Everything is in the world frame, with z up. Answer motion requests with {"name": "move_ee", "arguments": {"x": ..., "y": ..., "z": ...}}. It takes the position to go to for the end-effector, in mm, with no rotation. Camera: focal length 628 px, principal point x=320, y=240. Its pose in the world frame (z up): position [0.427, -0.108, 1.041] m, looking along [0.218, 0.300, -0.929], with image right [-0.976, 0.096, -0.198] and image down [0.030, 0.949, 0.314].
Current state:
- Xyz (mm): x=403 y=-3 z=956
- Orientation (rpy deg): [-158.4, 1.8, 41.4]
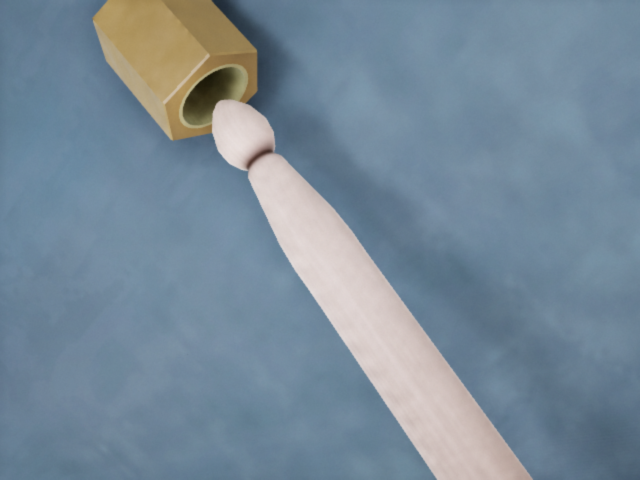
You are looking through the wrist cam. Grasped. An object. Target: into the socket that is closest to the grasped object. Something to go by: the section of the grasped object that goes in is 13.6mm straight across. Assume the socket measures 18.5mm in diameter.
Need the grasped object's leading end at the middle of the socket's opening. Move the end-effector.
{"name": "move_ee", "arguments": {"x": 405, "y": -4, "z": 954}}
